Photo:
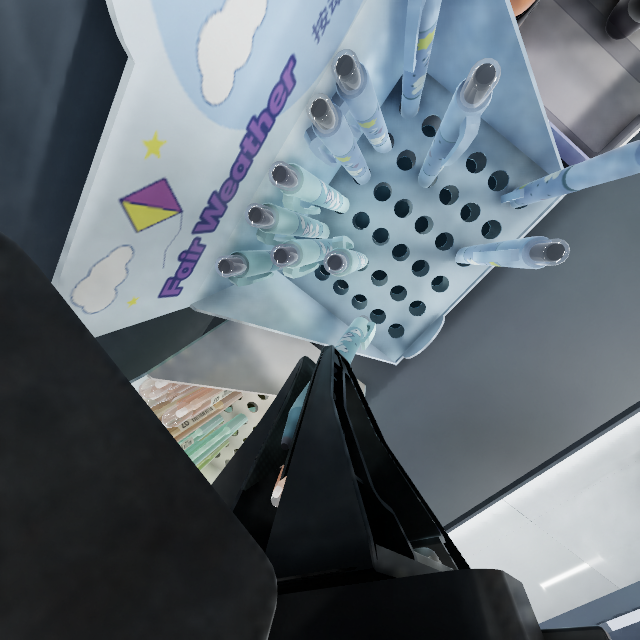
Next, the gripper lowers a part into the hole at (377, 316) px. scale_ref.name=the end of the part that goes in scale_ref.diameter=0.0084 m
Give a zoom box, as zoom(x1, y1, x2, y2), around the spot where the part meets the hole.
zoom(310, 270, 410, 370)
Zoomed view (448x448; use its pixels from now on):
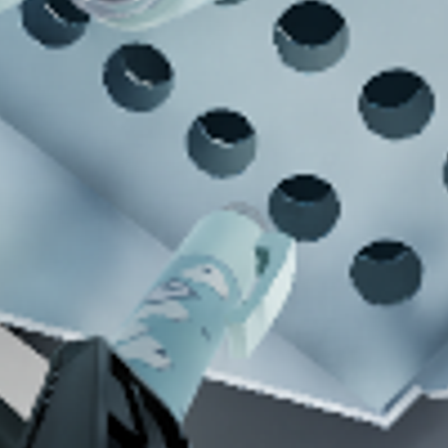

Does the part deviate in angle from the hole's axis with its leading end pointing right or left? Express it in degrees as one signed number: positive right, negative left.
+5

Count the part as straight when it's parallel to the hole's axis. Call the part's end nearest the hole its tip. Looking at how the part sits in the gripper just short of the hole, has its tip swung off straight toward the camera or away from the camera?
Its tip has swung 4° away from the camera.

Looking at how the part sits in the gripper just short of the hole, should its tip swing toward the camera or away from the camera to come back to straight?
Its tip should swing 4° toward the camera.

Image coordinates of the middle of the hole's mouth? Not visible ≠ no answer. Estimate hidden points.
(303, 208)

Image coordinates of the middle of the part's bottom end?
(240, 226)

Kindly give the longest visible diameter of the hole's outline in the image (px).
74 px

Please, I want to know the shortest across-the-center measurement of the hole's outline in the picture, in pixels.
68 px

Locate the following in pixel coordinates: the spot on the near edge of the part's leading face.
(244, 200)

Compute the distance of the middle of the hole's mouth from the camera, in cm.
22.7 cm

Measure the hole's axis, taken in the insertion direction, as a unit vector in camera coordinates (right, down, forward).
[0.20, -0.32, 0.93]

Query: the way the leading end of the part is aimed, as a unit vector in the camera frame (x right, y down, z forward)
[0.29, -0.24, 0.93]

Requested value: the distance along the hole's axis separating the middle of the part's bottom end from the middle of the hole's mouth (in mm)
11.8 mm

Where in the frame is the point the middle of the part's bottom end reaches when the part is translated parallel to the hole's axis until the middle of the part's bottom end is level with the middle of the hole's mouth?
(245, 203)
